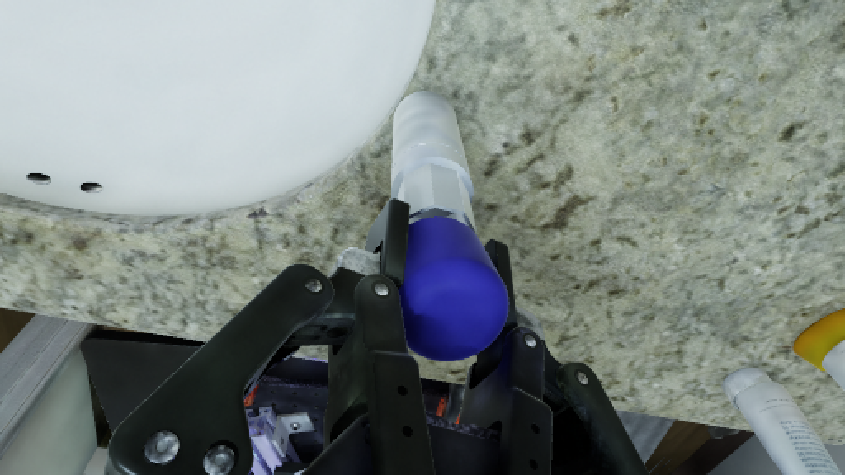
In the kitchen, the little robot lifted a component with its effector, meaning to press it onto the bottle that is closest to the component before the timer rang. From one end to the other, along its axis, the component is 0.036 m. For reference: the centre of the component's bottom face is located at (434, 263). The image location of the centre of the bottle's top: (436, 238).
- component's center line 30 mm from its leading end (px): (451, 310)
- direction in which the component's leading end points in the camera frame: [-0.15, -0.42, 0.89]
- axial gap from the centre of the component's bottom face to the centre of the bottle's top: 12.6 mm
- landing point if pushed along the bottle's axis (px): (432, 242)
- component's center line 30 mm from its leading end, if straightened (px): (439, 325)

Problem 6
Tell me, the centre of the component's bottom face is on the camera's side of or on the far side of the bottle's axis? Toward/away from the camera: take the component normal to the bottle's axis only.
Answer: far side

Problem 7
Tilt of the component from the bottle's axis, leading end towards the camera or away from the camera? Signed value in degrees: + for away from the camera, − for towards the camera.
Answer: 10

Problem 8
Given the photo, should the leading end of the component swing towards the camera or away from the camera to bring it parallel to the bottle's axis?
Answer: towards
